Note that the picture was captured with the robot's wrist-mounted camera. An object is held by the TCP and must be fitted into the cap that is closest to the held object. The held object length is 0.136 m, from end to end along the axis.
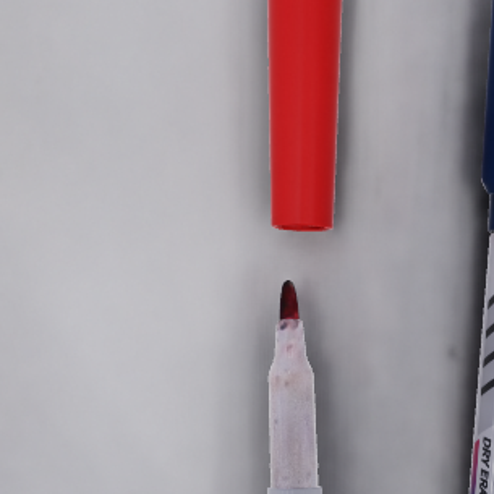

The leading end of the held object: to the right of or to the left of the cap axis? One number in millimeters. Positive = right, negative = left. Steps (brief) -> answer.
Leading end at (288, 280), cap at (302, 228)
Gap along the axis ≈ 8.7 mm
Pushed straight in, it lands at (288, 226)
Its miss has a component of 13.6 px left
Scale that way ≈ 5.77 px/mm
Offset = 13.6 / 5.77 = 2.4 mm
Answer: -2.4

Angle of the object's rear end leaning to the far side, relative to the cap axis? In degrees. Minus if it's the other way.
-10

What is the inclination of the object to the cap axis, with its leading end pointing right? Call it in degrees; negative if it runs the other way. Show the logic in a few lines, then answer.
Leading end at (288, 280)
30 mm back along its center line: (293, 452)
If it were straight, that would be at (286, 450)
The difference has a component of 6.7 px right
At about 5.38 px/mm, that's 6.7 / 5.38 = 1.2 mm
Its rear end leans asin(1.2 / 30) = 2° that way, so its leading end points left
Answer: -2

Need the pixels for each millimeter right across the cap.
5.7

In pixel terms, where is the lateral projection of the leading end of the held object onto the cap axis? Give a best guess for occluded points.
(301, 281)

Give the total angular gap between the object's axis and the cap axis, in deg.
10°
